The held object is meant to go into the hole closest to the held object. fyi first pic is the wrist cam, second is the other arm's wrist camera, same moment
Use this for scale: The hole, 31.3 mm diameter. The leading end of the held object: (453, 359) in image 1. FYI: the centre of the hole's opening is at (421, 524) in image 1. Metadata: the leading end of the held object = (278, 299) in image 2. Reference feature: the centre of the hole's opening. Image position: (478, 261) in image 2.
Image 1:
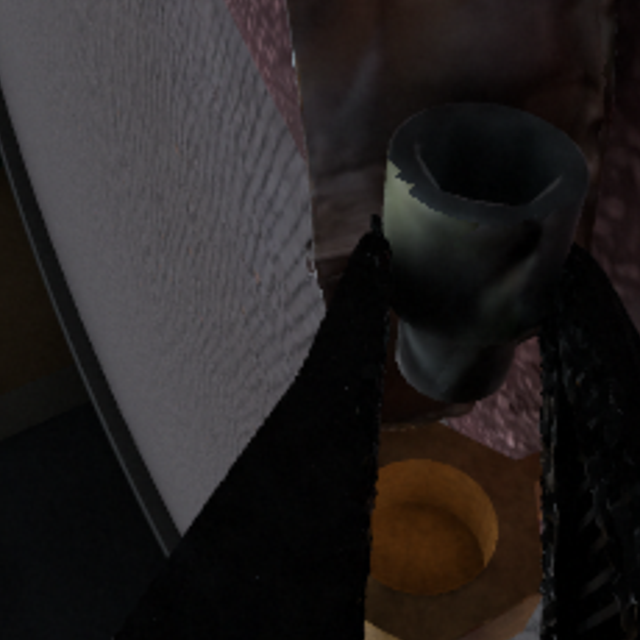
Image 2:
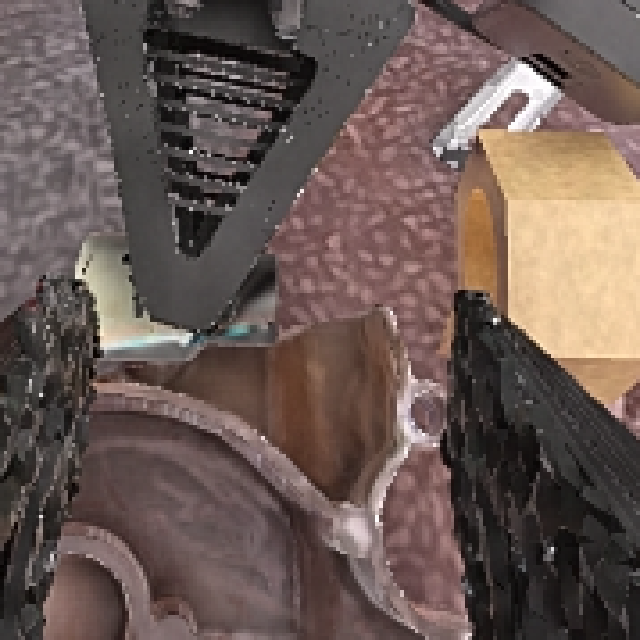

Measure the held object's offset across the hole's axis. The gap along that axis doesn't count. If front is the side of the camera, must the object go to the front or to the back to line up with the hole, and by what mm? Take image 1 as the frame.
To the front, 10 mm.
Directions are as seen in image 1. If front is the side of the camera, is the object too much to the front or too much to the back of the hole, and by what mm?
Too much to the back, 10 mm.
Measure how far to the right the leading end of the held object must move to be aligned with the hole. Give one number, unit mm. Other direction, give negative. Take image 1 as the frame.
-1
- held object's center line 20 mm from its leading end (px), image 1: (468, 275)
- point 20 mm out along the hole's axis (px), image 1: (429, 476)
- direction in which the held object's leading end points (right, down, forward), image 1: [-0.15, 0.70, 0.70]
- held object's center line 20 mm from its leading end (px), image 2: (187, 297)
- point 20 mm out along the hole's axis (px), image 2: (386, 258)
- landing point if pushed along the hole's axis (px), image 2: (477, 305)
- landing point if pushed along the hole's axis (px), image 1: (431, 484)
